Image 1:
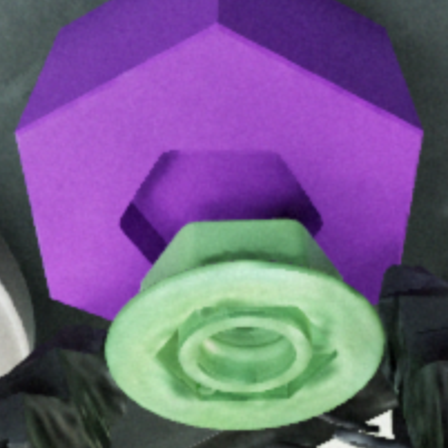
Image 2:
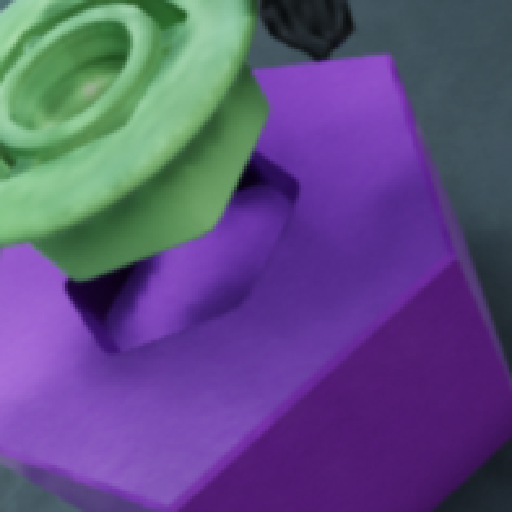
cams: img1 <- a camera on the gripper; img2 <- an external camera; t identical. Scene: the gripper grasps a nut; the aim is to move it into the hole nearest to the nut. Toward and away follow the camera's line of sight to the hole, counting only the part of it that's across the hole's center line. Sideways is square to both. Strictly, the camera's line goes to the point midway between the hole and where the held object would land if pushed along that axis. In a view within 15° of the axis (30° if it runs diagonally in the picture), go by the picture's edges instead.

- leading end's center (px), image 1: [241, 278]
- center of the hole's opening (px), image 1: [220, 223]
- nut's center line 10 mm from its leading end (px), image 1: [244, 341]
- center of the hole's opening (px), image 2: [175, 238]
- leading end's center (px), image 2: [145, 166]
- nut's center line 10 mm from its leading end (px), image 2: [84, 92]
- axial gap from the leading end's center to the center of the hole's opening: 10.3 mm
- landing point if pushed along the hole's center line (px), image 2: [199, 233]
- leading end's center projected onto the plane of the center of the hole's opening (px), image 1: [241, 228]
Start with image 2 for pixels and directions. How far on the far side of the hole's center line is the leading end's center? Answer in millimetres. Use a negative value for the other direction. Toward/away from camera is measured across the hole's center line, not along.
-2.1
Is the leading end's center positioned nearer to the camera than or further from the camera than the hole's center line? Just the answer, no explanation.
nearer
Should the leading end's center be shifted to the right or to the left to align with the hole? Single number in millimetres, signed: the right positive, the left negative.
-2.3
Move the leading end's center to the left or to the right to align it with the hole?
left
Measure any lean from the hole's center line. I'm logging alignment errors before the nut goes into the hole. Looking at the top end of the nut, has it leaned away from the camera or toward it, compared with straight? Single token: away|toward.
toward
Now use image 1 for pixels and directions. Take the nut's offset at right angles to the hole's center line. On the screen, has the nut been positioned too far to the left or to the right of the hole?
It has been positioned too far to the right.
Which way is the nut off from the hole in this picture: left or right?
right
